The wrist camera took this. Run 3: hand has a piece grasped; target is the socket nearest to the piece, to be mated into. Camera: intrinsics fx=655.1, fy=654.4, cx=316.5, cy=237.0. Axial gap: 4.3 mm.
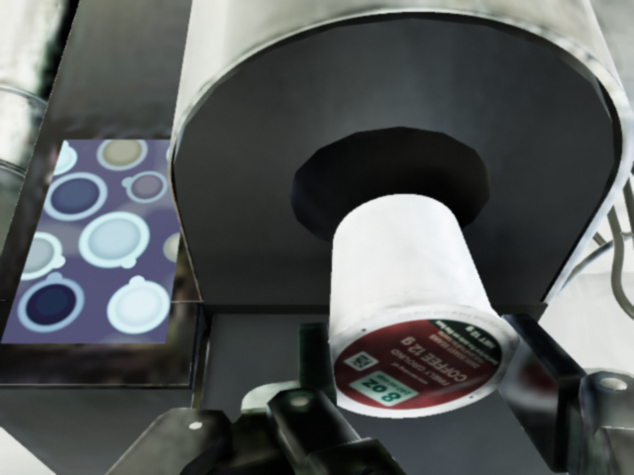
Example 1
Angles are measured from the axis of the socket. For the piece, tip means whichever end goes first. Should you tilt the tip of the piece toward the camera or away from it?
toward
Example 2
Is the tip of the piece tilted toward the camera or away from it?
away
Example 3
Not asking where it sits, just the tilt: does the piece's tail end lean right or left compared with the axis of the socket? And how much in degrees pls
3.1° right
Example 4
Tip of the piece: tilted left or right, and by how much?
Left by 3.1°
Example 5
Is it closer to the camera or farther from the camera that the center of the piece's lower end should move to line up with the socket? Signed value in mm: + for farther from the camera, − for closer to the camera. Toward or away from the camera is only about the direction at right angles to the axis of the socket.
-12.8
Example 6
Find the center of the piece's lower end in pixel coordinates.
(394, 234)
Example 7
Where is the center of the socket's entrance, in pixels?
(389, 196)
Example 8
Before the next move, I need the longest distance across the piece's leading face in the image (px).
122
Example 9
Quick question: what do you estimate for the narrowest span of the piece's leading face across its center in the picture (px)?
81
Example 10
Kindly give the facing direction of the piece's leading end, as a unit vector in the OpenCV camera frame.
[-0.04, -0.73, 0.68]
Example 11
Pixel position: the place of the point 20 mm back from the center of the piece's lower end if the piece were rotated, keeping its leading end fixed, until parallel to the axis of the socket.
(400, 294)
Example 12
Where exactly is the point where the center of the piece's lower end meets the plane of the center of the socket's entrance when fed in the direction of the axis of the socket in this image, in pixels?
(393, 222)
